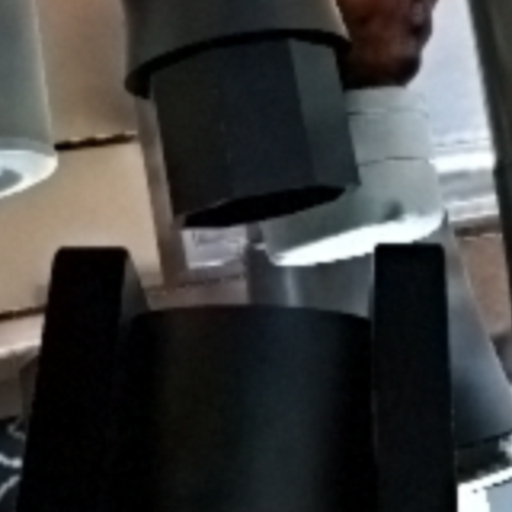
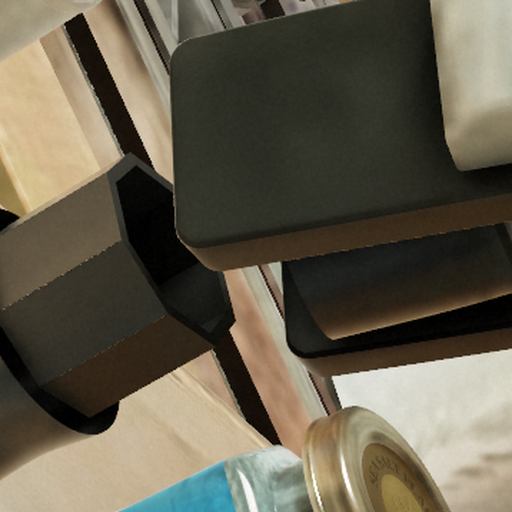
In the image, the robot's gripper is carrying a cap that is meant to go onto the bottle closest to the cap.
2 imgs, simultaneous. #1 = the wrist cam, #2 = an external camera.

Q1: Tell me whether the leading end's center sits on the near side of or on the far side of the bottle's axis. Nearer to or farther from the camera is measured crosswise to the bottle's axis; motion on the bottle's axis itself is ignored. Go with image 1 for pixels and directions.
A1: near side

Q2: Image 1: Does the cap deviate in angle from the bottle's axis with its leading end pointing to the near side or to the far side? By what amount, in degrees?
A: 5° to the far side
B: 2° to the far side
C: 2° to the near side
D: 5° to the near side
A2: A

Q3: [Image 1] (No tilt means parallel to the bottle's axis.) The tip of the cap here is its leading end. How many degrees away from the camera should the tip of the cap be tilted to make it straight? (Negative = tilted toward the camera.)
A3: -5°
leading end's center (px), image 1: (256, 325)
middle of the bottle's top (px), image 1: (264, 207)
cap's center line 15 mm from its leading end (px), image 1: (248, 480)
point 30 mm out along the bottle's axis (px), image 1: (316, 497)
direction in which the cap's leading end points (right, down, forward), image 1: [0.01, -0.92, 0.40]
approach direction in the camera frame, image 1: [-0.21, -0.93, 0.29]
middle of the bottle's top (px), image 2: (172, 247)
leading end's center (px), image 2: (292, 213)
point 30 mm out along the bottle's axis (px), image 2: (425, 100)
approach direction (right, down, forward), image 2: [-0.81, 0.49, 0.32]
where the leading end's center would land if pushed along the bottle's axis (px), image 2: (192, 271)
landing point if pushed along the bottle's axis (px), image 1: (236, 210)

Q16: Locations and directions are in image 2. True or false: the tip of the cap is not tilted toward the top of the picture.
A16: False

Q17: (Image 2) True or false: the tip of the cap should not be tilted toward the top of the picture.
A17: True
